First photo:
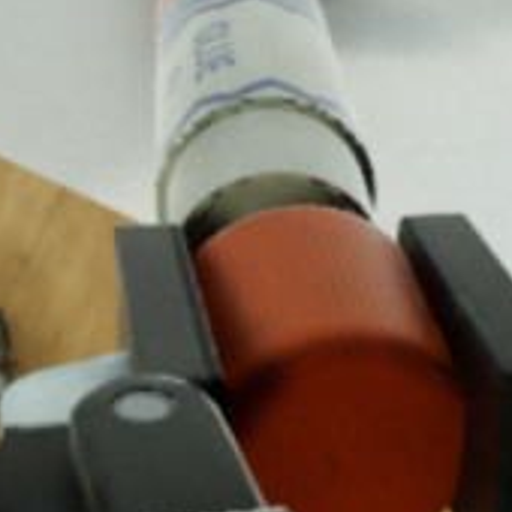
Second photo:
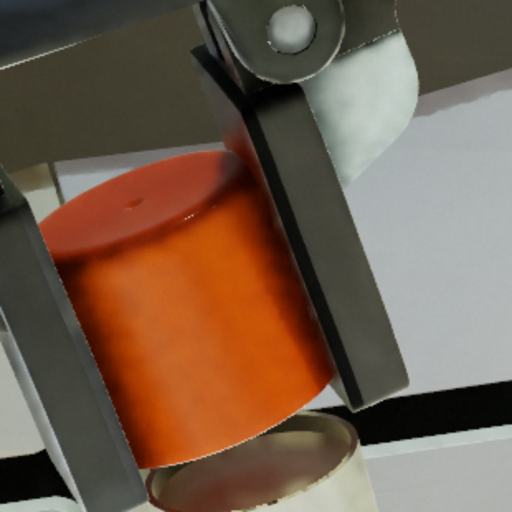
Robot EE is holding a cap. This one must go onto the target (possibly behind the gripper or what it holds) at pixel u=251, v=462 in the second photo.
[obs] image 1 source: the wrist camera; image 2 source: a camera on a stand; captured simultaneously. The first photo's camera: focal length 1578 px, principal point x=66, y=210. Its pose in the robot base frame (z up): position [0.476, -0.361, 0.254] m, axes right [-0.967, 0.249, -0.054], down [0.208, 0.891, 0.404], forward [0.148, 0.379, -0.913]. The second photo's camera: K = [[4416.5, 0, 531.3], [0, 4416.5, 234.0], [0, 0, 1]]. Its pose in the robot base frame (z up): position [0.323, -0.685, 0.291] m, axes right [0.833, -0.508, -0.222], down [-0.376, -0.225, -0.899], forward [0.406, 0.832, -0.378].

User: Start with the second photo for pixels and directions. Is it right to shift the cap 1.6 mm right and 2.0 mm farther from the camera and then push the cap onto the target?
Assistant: No. That move goes the wrong way. Swing the cap's rear end 7° right and 4° closer to the camera, pivoting on its leading end. Shift the cap 1.6 mm right and 2.0 mm closer to the camera. Then slide it straight on.
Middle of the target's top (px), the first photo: x=276, y=271
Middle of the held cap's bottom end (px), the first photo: x=292, y=316
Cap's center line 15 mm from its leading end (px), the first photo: x=319, y=399
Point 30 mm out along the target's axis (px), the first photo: x=298, y=414
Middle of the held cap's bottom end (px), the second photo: x=219, y=407
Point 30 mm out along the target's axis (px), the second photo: x=180, y=209
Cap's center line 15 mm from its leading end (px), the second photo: x=167, y=282
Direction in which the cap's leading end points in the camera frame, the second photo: [0.34, 0.88, 0.32]
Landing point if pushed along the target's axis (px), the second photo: x=234, y=459
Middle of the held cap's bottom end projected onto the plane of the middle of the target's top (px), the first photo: x=287, y=289
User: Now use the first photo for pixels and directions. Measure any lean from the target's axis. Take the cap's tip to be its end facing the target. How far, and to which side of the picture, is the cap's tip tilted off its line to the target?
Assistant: 5° to the left
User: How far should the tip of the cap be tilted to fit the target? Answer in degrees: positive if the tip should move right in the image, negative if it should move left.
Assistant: +5°
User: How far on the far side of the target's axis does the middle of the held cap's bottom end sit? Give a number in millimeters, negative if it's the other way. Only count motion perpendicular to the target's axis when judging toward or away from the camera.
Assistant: 2.4
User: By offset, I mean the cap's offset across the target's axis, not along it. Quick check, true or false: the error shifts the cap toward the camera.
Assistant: False
